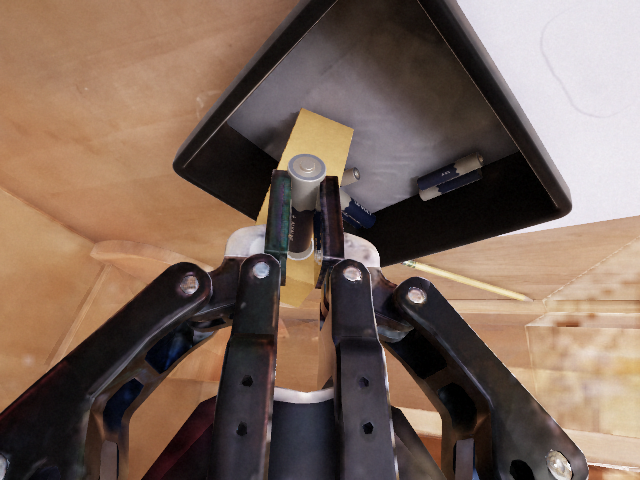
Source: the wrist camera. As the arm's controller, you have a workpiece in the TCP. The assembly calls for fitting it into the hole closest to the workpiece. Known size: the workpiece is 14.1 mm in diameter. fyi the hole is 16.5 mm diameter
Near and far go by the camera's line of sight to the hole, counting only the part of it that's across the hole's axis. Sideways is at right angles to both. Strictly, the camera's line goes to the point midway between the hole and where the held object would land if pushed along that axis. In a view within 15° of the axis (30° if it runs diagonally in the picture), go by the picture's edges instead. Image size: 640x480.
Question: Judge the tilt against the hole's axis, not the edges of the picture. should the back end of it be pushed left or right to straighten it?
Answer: right
